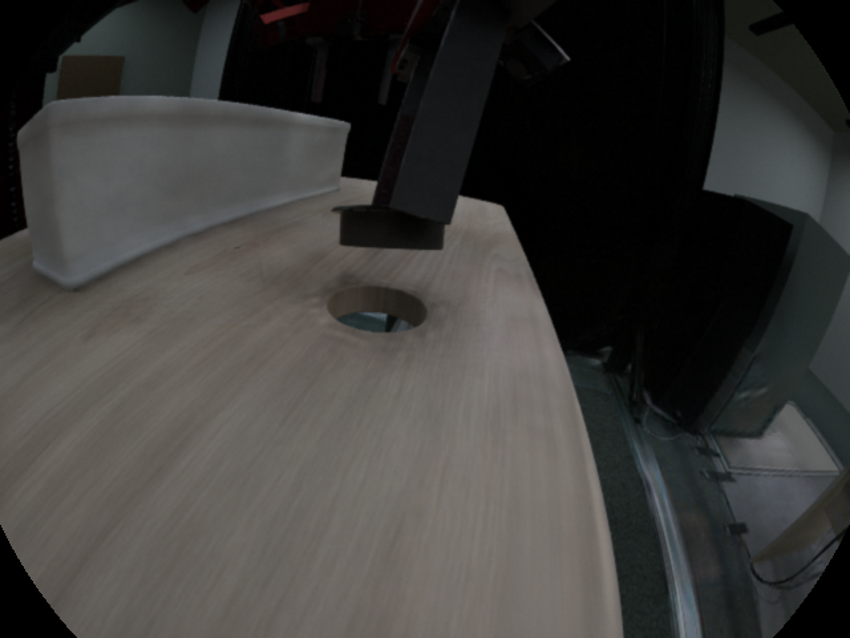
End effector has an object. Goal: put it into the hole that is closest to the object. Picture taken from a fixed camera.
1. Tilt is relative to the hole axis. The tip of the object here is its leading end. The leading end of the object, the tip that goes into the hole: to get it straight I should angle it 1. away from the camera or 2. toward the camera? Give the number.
1
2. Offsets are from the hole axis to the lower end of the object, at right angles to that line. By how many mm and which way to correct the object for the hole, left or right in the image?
2.8 mm left
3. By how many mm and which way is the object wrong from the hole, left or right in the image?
2.8 mm right
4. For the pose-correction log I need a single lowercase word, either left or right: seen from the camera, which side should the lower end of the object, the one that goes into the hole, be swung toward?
left
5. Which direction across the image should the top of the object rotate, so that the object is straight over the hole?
Right
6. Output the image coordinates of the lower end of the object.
(391, 246)
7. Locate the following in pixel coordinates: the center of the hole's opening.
(377, 305)
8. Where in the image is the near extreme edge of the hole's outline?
(373, 331)
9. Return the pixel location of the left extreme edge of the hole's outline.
(327, 299)
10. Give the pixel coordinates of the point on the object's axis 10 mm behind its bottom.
(392, 221)
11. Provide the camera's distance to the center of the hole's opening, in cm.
14.4 cm
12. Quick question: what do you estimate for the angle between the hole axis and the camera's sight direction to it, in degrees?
63 degrees
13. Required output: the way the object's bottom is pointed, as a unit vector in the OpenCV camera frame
[-0.06, 0.97, 0.25]
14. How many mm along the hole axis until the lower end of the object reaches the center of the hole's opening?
27.5 mm
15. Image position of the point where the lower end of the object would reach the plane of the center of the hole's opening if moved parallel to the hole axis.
(383, 305)
